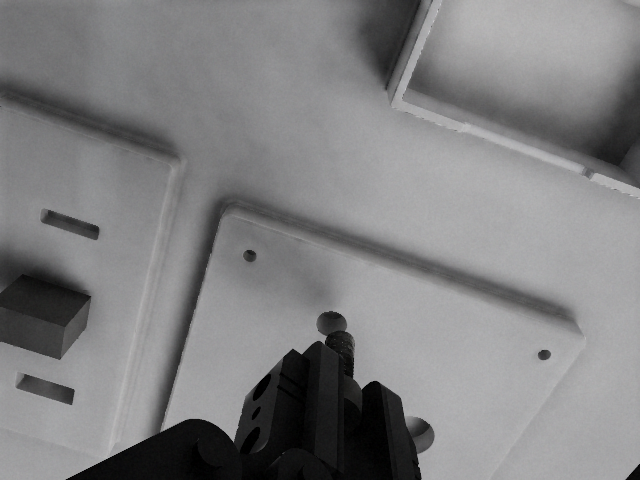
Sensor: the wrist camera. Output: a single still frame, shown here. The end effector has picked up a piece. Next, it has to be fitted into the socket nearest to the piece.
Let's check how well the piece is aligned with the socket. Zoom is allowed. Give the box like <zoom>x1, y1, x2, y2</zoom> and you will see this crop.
<zoom>300, 290, 400, 390</zoom>
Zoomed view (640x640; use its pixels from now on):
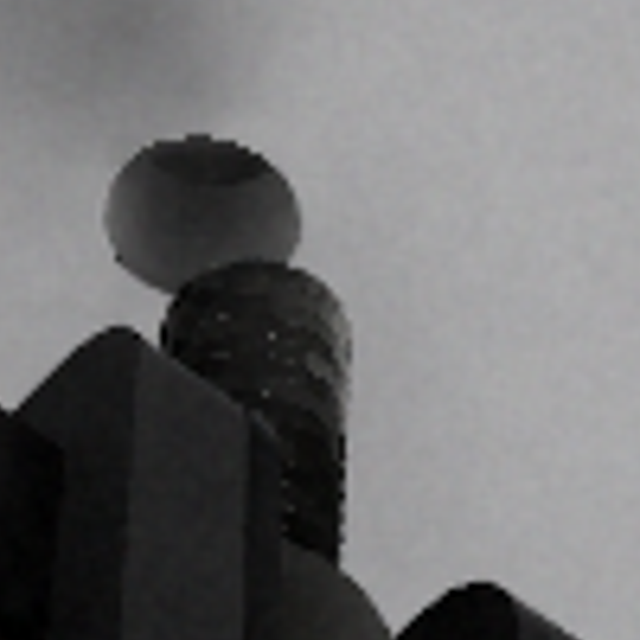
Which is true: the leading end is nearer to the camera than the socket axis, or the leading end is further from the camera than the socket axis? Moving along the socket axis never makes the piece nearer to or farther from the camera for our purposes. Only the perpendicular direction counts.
Nearer
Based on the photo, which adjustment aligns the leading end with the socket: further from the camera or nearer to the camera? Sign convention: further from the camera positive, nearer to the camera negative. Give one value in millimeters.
1.6
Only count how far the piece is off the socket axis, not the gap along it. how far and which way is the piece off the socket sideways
2.8 mm right
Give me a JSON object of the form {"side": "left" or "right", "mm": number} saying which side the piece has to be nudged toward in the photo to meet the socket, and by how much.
{"side": "left", "mm": 2.8}
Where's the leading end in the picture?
(255, 333)
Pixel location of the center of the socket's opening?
(201, 221)
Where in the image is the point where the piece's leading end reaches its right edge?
(351, 343)
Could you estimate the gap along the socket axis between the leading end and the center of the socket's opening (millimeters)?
10.2 mm
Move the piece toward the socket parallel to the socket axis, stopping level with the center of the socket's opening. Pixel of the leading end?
(265, 198)
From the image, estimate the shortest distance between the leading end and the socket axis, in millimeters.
3.2 mm
